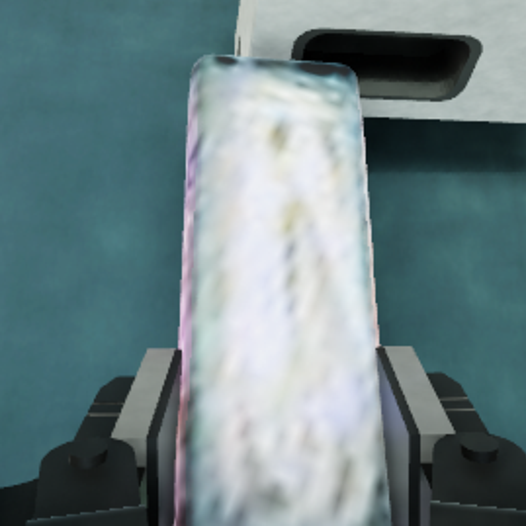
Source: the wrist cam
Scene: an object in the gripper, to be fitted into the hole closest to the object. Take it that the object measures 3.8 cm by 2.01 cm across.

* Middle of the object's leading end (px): [271, 76]
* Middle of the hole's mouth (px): [382, 66]
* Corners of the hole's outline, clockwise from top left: [307, 31], [475, 40], [450, 98], [295, 92]
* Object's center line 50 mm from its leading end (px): [276, 275]
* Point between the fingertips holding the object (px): [280, 413]
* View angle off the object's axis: 51.9°
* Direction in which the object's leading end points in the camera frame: [-0.03, -0.81, 0.59]
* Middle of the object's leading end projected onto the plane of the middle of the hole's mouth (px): [270, 71]
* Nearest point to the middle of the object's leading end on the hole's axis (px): [383, 71]
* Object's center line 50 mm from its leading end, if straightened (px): [279, 270]

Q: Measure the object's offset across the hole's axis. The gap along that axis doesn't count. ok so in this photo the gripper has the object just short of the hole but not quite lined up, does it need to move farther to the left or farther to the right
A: farther to the right

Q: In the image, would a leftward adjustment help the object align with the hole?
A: No

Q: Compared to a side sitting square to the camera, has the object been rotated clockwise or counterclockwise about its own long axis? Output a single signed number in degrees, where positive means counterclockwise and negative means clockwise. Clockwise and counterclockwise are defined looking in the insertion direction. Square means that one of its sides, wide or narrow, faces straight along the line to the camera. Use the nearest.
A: -7.8

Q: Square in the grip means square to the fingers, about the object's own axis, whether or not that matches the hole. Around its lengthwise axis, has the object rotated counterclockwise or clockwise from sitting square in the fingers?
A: Clockwise

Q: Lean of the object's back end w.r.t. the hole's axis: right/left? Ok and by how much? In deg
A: Left, 1.1°

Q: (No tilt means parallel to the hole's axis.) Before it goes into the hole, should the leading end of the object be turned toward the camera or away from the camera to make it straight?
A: away

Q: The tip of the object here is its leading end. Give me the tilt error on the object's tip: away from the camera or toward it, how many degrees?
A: Toward the camera, 2.6°
